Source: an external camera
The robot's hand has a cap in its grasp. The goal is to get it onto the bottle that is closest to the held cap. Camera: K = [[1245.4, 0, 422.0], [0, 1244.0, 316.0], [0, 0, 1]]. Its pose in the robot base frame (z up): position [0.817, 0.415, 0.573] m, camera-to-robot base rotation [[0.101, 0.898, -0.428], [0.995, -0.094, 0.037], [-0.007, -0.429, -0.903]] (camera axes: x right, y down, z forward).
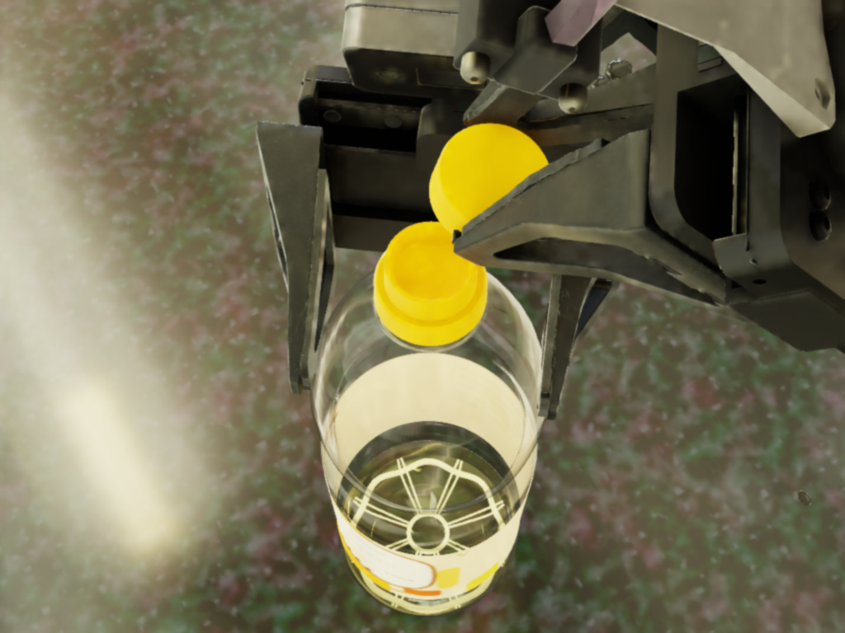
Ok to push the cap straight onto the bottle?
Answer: Not yet. Tilt the cap's tail end 10° left and 6° away from the camera, pivoting on its leading end. Shift the cap 14 mm left and 8 mm towards the camera. Then guide it straight on.
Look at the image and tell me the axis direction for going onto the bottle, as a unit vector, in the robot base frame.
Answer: [0.00, 0.00, -1.00]
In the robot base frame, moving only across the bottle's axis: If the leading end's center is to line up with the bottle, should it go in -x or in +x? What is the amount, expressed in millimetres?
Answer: 6 mm +x
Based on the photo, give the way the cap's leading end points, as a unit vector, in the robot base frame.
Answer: [-0.13, -0.15, -0.98]
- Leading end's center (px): (485, 194)
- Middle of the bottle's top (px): (430, 261)
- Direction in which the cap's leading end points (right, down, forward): [-0.16, 0.31, 0.94]
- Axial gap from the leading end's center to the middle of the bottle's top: 21 mm
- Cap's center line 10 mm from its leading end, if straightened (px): (486, 173)
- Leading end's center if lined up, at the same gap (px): (430, 221)
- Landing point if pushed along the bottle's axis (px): (482, 235)
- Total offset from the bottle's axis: 16 mm
